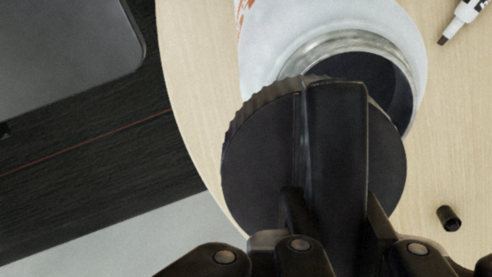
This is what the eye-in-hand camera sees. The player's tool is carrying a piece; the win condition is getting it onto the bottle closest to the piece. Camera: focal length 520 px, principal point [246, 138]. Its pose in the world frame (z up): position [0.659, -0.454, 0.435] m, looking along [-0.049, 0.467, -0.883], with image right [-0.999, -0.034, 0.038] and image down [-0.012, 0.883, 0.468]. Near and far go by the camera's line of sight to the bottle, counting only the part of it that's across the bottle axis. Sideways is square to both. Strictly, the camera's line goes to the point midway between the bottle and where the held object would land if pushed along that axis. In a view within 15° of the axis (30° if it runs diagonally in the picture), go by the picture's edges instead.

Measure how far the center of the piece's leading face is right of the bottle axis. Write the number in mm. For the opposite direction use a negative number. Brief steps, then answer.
Leading end at [306, 154], bottle at [349, 113]
Gap along the axis ≈ 17.0 mm
Pushed straight on, it lands at [300, 135]
Its miss has a component of 53.5 px left
Scale that way ≈ 2.38 px/mm
Offset = 53.5 / 2.38 = 22.5 mm
=> -22.5
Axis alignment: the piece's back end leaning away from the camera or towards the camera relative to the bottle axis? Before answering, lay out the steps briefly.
If it were straight, the piece would be seen about 31° from end-on
It's seen about 25° from end-on
Its back end leans 31 - 25 = 6° towards the camera, so its leading end points away from the camera
=> towards
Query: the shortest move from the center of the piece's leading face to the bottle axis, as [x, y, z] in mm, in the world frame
[-19.8, -10.7, 0.0]
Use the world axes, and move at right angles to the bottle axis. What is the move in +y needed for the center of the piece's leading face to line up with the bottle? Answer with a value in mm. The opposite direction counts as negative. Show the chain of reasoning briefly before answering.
Move right ≈ 22.5 mm, along [-0.91, -0.42, 0.00]
Move away from the camera ≈ -1.5 mm, along [-0.42, 0.91, 0.00]
y: 22.5 × -0.42 + -1.5 × 0.91 = -10.8 mm
=> -10.8
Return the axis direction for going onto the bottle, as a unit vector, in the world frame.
[0.00, 0.00, -1.00]
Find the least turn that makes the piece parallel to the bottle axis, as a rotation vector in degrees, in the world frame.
[-6, -1, 0]
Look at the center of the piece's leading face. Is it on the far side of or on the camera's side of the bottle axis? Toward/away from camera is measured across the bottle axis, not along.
far side
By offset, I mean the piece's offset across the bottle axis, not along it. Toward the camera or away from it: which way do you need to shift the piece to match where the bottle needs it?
Toward
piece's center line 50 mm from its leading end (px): [327, 219]
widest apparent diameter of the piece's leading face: 171 px
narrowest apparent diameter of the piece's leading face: 153 px
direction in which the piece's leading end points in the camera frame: [-0.02, -0.37, 0.93]
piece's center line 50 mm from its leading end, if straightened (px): [328, 233]
